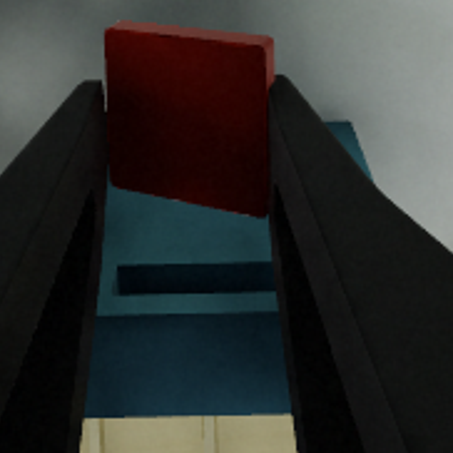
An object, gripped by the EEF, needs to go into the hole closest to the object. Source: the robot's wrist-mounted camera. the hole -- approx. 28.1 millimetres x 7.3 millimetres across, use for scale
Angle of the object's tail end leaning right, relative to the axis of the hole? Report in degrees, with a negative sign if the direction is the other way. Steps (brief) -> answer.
Leading end at (190, 196)
20 mm back along its center line: (186, 66)
If it were straight, that would be at (185, 68)
The difference has a component of 1.7 px right
At about 6.94 px/mm, that's 1.7 / 6.94 = 0.2 mm
Its tail end leans asin(0.2 / 20) = 1° that way, so its leading end points left
=> 1
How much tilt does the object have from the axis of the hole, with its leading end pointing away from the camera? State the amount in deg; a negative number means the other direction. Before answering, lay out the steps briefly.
Leading end at (190, 196)
20 mm back along its center line: (186, 66)
If it were straight, that would be at (185, 68)
The difference has a component of 1.9 px away from the camera
At about 2.8 px/mm, that's 1.9 / 2.8 = 0.7 mm
Its tail end leans asin(0.7 / 20) = 2° that way, so its leading end points towards the camera
=> -2
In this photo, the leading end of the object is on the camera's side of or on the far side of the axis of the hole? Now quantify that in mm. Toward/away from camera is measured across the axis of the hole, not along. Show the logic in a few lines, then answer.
Leading end at (190, 196), hole at (196, 278)
Gap along the axis ≈ 22.2 mm
Pushed straight in, it lands at (195, 328)
Its miss has a component of 50.6 px towards the camera
Scale that way ≈ 4.55 px/mm
Offset = 50.6 / 4.55 = 11.1 mm
=> camera's side, 11.1 mm
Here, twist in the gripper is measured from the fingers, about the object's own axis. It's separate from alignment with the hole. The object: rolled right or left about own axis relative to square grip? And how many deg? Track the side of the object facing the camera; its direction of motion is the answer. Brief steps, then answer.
Across its leading end, its midline runs from (116, 180) to (271, 213)
Square in the fingers, that would run from (105, 199) to (275, 193)
So it's rolled about 23° left
=> left, 23°
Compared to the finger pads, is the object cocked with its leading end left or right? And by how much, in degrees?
0°
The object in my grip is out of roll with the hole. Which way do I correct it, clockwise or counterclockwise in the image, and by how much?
Counterclockwise, by 21°.
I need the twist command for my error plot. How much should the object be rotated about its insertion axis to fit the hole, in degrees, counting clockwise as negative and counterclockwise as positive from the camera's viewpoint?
21°
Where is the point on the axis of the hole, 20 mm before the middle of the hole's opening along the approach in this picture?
(192, 168)
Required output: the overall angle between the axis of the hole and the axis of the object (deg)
2°
